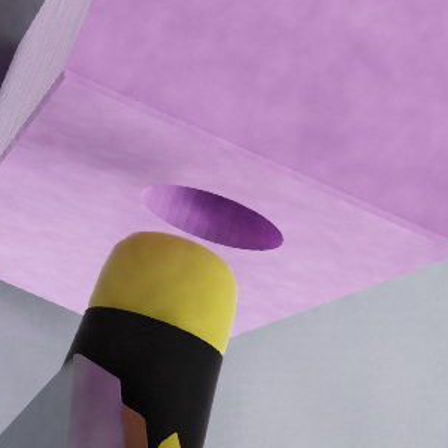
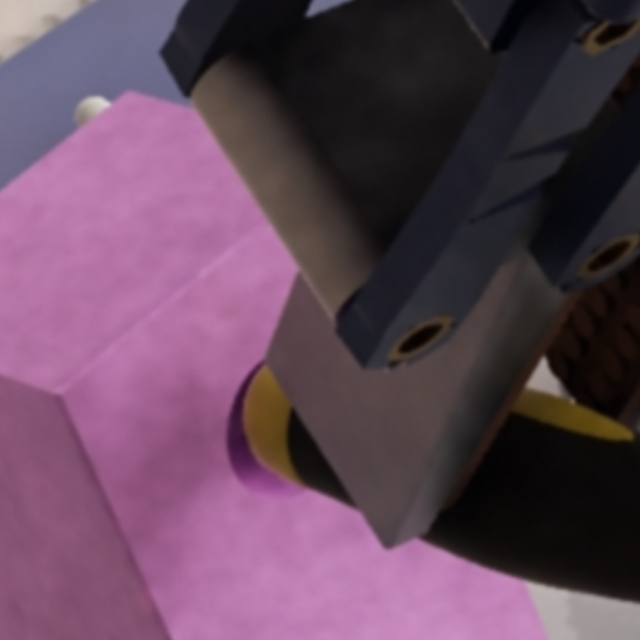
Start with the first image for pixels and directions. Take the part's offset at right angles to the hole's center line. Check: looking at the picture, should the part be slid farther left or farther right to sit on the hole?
Farther right

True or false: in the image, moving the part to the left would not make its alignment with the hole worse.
False

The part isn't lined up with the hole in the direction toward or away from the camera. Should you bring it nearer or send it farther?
Farther

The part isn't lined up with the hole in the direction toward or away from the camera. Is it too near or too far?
Too near

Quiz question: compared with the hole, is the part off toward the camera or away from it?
Toward it
